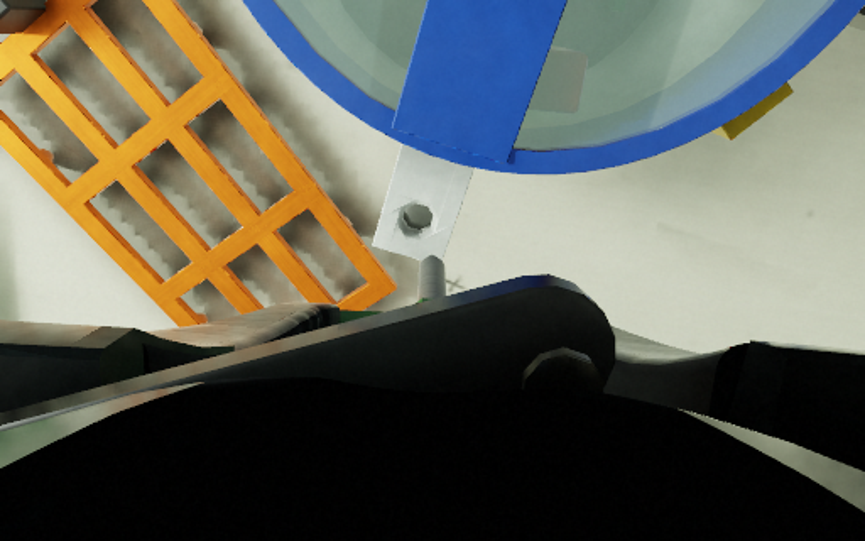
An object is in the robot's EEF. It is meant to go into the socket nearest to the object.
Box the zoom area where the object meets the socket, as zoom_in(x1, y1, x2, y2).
zoom_in(380, 160, 550, 330)
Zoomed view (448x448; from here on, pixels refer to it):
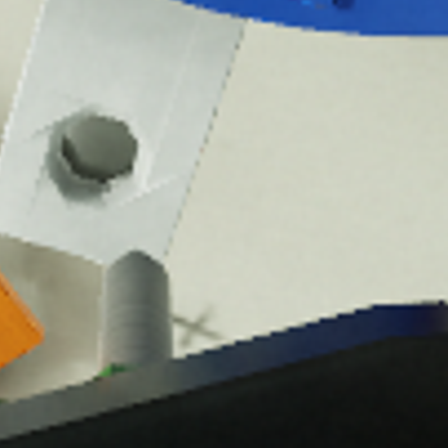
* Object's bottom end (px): [136, 258]
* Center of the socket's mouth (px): [100, 158]
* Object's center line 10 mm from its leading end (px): [136, 313]
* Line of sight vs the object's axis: 27°
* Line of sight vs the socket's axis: 19°
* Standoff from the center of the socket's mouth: 8.1 mm
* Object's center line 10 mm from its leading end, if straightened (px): [136, 305]
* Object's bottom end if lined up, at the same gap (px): [98, 188]
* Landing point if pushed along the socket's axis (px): [136, 225]

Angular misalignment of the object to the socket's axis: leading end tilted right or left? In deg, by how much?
0°

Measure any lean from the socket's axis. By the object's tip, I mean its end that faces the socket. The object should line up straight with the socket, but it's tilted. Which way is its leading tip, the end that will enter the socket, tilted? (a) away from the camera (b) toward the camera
b

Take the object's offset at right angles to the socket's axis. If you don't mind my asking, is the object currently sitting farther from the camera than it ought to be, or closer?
farther
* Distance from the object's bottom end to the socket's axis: 7.4 mm
